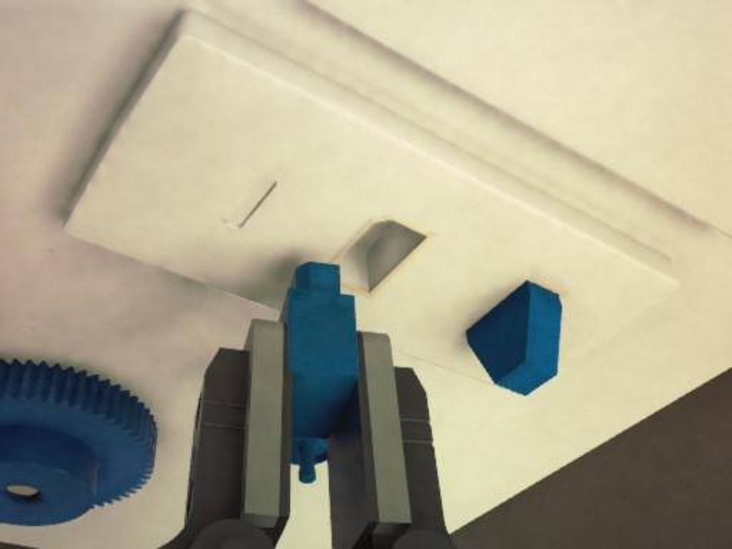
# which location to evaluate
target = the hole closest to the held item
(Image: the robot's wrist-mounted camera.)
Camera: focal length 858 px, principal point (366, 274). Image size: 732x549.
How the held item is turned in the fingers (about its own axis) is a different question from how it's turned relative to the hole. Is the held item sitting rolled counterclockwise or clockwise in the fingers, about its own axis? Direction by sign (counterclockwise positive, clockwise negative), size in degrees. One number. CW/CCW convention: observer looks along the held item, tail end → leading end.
0
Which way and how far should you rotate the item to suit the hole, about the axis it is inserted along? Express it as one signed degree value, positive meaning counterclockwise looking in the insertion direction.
-19°
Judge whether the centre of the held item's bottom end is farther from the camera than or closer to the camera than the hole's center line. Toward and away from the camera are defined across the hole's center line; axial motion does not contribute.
farther
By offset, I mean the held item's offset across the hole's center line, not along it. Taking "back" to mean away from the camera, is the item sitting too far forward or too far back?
too far back
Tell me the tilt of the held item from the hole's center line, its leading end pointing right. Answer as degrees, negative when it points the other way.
0
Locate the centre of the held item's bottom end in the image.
(309, 290)
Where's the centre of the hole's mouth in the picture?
(374, 256)
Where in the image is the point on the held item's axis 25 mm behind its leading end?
(311, 401)
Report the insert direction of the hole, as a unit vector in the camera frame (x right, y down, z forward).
[-0.06, -0.76, 0.64]
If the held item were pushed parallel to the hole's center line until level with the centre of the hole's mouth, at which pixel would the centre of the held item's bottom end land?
(308, 264)
